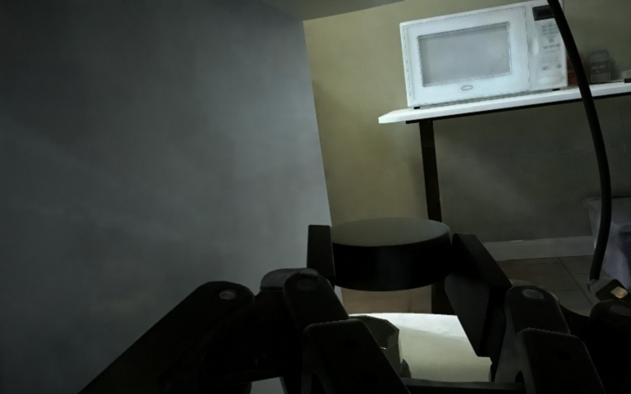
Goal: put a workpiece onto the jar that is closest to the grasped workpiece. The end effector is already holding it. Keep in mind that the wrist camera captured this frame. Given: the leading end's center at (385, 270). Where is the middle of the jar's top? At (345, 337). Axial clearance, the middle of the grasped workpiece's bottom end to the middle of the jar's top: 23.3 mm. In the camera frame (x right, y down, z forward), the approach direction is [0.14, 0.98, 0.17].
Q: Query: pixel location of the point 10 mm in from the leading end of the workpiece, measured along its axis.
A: (383, 242)
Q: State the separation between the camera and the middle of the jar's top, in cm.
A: 18.9 cm
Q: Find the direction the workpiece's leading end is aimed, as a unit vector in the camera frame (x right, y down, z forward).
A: [0.08, 0.98, 0.15]
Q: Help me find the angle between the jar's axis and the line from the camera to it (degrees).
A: 65
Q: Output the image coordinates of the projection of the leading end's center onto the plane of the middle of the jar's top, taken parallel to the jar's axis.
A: (392, 333)
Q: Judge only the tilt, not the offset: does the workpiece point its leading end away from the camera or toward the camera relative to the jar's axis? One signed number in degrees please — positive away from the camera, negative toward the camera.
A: -1
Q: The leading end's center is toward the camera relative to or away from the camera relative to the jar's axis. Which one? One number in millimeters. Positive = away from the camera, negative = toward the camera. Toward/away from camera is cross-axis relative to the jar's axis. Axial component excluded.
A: -0.8
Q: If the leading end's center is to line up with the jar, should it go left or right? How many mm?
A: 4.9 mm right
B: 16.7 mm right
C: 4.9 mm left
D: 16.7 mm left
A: D
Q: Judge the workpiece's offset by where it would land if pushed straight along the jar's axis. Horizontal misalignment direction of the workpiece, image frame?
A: right
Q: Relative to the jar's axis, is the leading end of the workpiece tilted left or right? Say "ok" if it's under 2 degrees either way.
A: left
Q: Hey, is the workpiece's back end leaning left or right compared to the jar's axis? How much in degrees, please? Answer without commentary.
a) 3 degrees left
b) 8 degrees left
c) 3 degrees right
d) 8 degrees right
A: c
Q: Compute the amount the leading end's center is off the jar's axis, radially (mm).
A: 16.8
